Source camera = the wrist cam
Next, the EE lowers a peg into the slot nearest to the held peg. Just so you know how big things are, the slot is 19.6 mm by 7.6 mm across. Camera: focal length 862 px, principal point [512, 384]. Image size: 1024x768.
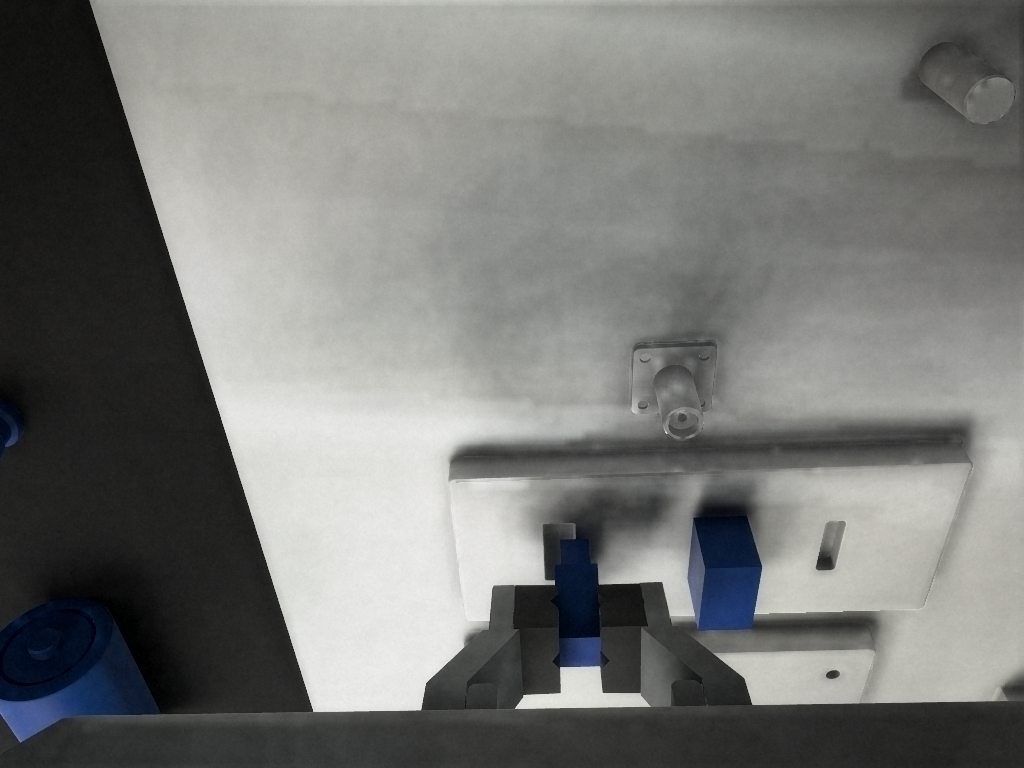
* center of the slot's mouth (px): [559, 552]
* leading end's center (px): [575, 566]
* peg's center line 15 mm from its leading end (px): [578, 615]
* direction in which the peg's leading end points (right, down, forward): [0.02, -0.56, 0.82]
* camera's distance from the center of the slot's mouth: 21.1 cm
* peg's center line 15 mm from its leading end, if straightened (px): [579, 616]
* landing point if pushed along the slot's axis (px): [575, 562]
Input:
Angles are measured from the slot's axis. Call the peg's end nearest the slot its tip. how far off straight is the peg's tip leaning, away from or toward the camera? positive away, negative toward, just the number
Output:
+2°
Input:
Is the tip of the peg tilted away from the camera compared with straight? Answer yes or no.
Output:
yes
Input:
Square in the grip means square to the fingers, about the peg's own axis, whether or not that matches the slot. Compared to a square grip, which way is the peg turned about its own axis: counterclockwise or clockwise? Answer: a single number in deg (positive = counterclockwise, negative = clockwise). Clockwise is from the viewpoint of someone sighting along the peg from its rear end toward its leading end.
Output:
1
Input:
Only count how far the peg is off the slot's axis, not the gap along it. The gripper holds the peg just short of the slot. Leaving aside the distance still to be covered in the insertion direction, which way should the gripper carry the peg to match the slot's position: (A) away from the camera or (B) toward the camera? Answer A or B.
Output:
B
